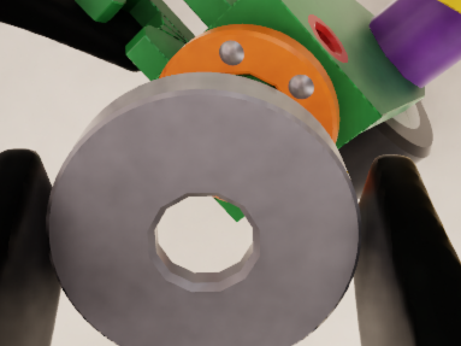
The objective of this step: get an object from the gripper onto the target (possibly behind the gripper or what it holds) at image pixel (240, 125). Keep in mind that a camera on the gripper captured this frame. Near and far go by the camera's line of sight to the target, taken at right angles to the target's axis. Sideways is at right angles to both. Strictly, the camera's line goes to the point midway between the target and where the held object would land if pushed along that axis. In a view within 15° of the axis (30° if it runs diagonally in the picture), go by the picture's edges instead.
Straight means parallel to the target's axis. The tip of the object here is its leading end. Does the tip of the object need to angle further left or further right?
Further right
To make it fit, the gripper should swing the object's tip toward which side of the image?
Right
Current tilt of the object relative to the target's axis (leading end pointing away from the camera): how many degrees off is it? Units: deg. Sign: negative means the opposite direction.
11
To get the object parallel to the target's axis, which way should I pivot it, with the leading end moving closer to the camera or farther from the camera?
Closer
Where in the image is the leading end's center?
[206, 212]
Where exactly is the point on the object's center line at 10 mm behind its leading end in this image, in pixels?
[204, 242]
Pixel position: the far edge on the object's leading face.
[147, 320]
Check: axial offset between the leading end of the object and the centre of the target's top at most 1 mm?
No
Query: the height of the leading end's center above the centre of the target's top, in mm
36 mm
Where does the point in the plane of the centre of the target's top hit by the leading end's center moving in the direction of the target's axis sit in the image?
[254, 128]
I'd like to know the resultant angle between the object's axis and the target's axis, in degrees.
15°
